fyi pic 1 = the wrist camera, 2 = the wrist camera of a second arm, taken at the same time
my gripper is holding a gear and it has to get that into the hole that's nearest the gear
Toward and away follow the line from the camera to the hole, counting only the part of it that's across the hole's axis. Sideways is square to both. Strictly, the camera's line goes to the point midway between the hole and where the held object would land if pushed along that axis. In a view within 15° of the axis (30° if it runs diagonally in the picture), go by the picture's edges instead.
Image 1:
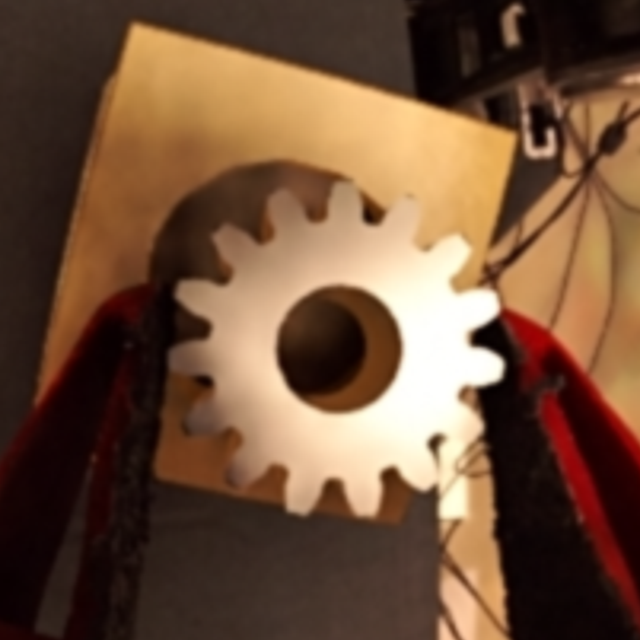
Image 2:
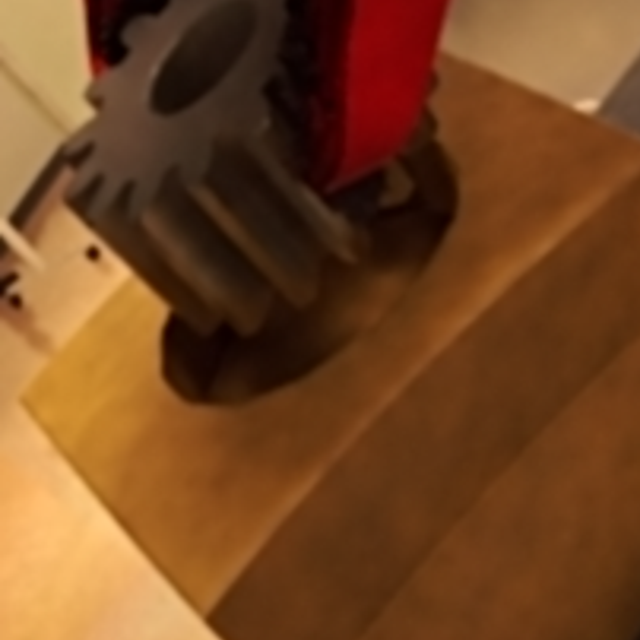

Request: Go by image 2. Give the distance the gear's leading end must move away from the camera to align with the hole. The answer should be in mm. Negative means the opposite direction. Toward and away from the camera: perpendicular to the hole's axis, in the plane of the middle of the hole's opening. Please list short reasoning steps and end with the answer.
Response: Leading end at x=297, y=181, hole at x=304, y=259
Gap along the axis ≈ 5.4 mm
Pushed straight in, it lands at x=313, y=213
Its miss has a component of 31.6 px away from the camera
Scale that way ≈ 3.85 px/mm
Offset = 31.6 / 3.85 = 8.2 mm
So: -8.2
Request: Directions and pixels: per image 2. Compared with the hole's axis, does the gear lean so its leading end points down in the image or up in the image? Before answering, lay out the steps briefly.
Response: Leading end at x=297, y=181
10 mm back along its center line: x=260, y=134
If it were straight, that would be at x=269, y=118
The difference has a component of 14.9 px down in the image
At about 8.6 px/mm, that's 14.9 / 8.6 = 1.7 mm
Its back end leans asin(1.7 / 10) = 10° that way, so its leading end points up in the image
So: Up
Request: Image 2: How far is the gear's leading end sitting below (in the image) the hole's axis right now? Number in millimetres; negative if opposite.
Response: -3.5
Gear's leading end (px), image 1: x=317, y=347
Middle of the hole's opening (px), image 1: x=278, y=297
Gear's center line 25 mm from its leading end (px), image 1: x=340, y=349
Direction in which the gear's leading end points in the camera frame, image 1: [-0.02, 0.18, 0.98]
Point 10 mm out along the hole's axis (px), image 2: x=273, y=197
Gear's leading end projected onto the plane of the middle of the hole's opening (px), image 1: x=312, y=339
